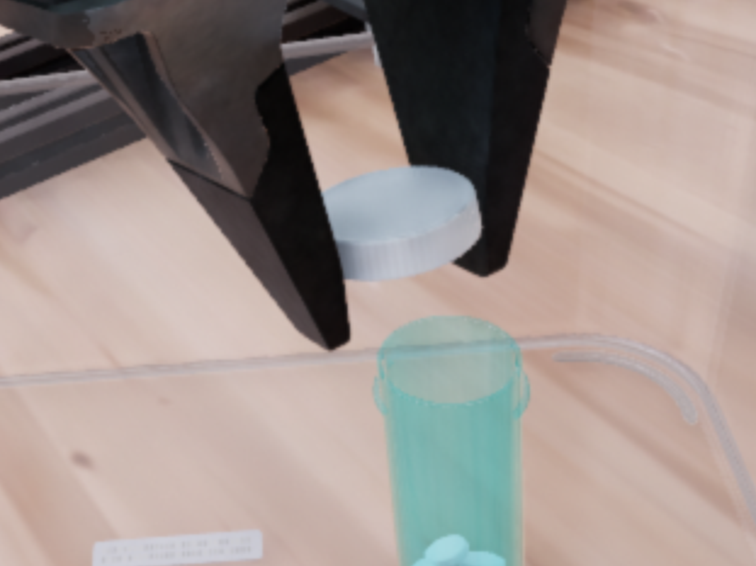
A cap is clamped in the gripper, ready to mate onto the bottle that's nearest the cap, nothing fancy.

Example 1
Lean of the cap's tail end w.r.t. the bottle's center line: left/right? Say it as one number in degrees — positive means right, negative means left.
-6

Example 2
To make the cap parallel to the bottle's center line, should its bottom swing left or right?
left

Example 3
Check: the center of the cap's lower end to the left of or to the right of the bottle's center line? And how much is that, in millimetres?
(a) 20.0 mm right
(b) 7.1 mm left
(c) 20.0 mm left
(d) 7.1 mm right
b

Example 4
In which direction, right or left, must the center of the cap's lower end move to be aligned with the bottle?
right

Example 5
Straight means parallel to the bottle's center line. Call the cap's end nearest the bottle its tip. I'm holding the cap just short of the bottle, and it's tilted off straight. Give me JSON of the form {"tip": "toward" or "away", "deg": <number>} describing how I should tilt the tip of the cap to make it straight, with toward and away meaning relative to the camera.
{"tip": "away", "deg": 9}

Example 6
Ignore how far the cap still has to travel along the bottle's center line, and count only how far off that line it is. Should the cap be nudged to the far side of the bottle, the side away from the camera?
No

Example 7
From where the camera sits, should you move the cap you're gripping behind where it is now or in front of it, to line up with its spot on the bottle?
In front
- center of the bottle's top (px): (448, 358)
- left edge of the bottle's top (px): (375, 361)
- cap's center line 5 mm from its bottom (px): (387, 211)
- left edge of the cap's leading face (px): (308, 252)
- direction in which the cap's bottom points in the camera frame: [0.28, 0.88, 0.38]

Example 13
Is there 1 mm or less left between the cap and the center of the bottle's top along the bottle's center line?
no
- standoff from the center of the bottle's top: 23.5 mm
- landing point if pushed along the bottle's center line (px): (402, 354)
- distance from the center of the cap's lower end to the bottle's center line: 7.2 mm
